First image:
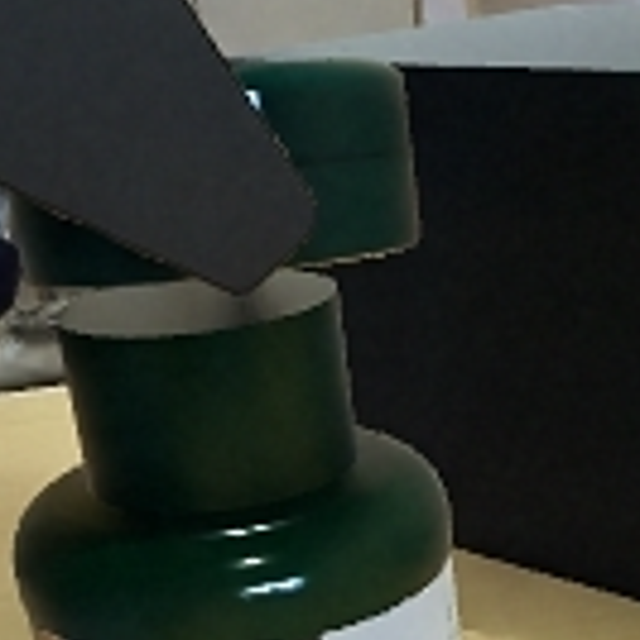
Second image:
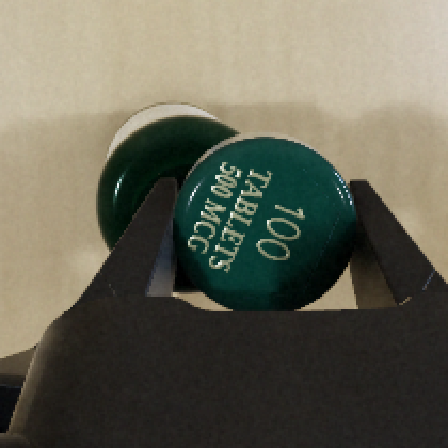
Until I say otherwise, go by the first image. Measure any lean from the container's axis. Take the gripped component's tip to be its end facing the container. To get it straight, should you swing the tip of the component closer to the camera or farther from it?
farther
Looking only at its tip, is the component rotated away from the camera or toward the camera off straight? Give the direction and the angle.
Toward the camera, 8°
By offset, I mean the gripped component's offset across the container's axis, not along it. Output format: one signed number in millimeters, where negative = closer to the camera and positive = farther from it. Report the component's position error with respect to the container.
-15.3
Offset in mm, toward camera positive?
15.3 mm
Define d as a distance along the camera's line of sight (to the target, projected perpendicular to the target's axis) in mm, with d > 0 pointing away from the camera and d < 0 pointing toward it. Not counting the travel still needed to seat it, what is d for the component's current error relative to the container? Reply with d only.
-15.3
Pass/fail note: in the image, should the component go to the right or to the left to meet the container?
To the left
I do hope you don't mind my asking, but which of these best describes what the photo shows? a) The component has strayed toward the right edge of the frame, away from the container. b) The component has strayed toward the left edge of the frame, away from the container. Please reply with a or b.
a
